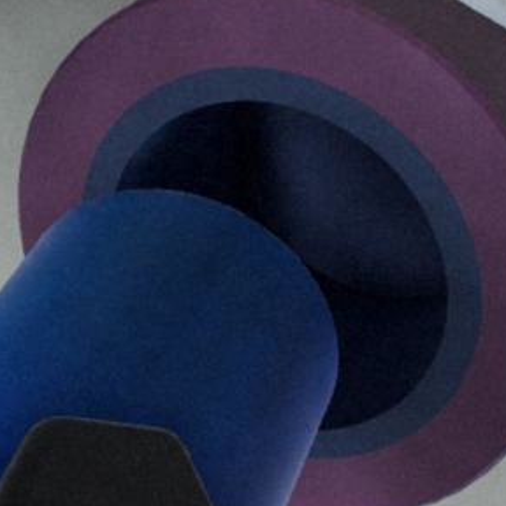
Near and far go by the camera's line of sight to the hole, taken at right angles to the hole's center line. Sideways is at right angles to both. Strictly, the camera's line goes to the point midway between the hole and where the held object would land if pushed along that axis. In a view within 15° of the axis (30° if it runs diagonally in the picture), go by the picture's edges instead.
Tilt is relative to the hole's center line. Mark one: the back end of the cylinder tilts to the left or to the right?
right
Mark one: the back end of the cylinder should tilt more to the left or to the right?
left
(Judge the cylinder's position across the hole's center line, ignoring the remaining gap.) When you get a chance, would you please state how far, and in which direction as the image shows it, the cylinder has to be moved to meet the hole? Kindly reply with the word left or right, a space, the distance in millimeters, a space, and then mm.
right 3 mm
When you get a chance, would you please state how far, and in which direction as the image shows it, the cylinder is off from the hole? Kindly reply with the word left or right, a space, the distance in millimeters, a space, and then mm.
left 3 mm
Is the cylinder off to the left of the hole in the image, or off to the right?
It's off to the left.
